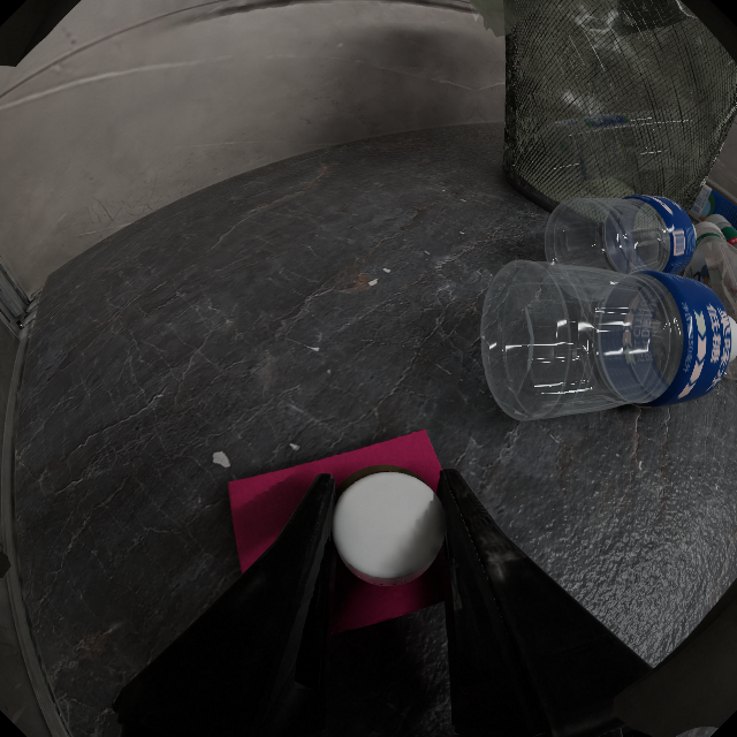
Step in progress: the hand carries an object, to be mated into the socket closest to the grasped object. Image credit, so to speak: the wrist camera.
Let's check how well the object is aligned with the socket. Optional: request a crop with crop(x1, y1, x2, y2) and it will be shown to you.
crop(320, 430, 600, 710)
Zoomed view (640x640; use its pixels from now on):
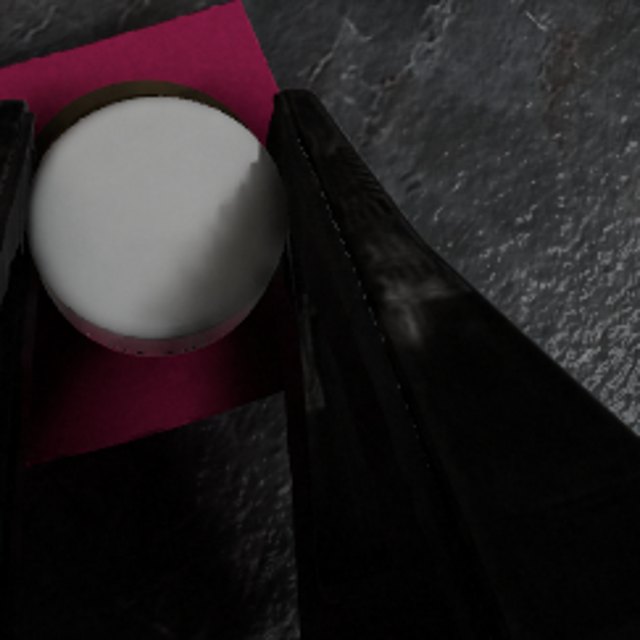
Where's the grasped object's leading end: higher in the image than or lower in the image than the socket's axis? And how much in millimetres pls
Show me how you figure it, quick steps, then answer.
Bottom at [156, 244], socket at [144, 197]
Gap along the axis ≈ 7.8 mm
Pushed straight in, it lands at [155, 253]
Its miss has a component of 55.6 px down in the image
Scale that way ≈ 6.87 px/mm
Offset = 55.6 / 6.87 = 8.1 mm
Answer: 8.1 mm lower
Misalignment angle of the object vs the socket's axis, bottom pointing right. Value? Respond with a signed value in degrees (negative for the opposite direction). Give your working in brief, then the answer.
Bottom at [156, 244]
10 mm back along its center line: [156, 224]
If it were straight, that would be at [156, 232]
The difference has a component of 0.3 px right
At about 8.65 px/mm, that's 0.3 / 8.65 = 0.0 mm
Its rear end leans asin(0.0 / 10) = 0° that way
Answer: 0
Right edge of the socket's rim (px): [258, 193]
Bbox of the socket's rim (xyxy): [32, 94, 257, 307]
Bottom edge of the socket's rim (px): [146, 308]
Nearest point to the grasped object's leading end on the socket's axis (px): [144, 185]
